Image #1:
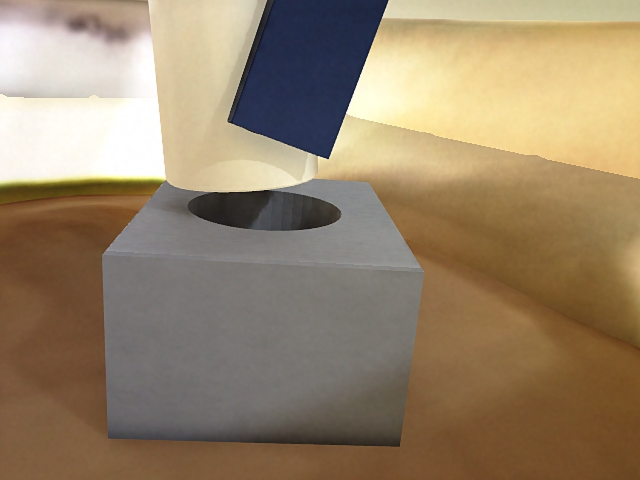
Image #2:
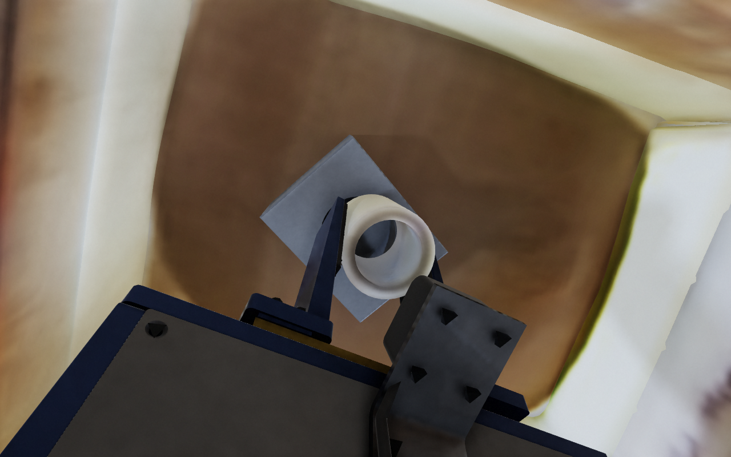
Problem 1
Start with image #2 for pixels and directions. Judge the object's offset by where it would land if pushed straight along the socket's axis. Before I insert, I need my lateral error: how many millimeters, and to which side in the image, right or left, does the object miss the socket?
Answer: 6.8 mm, right

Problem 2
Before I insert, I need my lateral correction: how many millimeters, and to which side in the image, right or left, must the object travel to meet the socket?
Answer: 6.8 mm, left

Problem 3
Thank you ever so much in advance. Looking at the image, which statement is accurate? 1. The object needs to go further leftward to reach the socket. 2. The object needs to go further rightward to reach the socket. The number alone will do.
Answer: 1

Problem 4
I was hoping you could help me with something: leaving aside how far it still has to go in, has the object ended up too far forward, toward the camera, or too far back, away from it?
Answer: forward

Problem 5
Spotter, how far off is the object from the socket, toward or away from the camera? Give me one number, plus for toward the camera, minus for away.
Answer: +1.3 mm

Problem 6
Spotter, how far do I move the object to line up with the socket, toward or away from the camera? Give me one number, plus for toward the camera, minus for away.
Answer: -1.3 mm

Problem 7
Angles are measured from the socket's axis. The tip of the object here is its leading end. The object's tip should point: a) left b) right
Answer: b
